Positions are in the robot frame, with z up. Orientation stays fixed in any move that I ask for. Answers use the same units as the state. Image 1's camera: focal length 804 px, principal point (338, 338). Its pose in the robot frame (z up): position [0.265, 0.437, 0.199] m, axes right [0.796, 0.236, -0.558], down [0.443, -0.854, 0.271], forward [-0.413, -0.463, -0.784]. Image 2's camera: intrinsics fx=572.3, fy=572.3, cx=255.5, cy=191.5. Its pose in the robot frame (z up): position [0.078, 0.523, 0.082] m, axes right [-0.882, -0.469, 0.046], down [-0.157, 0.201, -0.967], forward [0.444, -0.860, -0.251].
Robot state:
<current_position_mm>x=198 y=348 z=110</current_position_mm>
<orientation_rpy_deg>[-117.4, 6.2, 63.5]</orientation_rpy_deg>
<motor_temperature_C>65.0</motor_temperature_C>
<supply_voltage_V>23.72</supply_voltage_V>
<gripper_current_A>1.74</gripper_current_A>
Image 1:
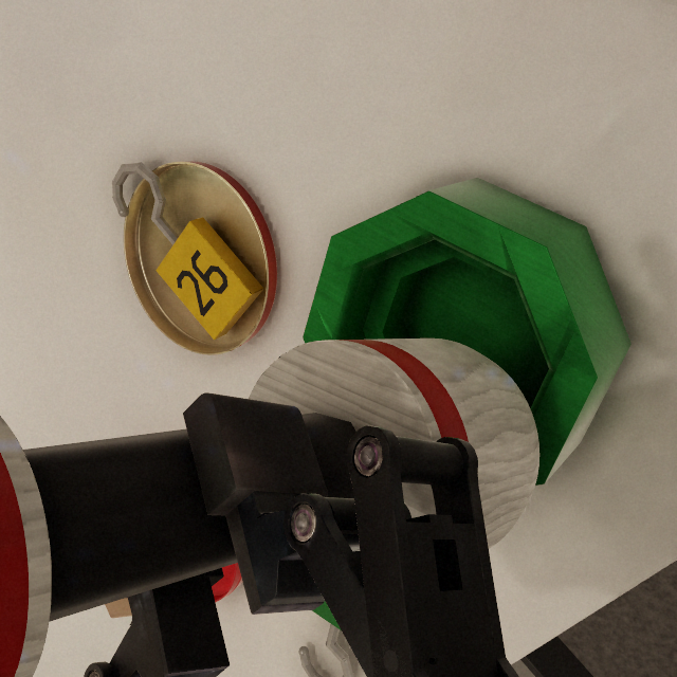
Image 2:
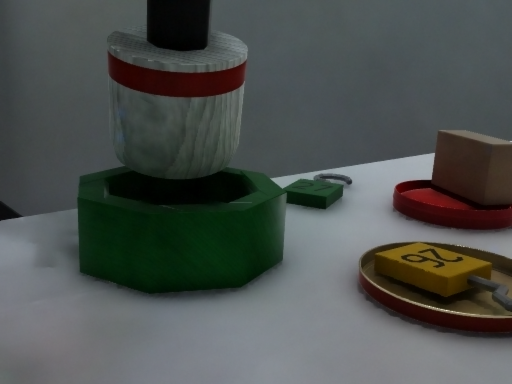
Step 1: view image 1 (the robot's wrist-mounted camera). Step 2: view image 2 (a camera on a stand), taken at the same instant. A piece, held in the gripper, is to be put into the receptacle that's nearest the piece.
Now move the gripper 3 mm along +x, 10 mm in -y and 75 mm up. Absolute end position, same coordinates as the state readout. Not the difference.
x=201 y=338 z=185

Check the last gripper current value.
1.74 A
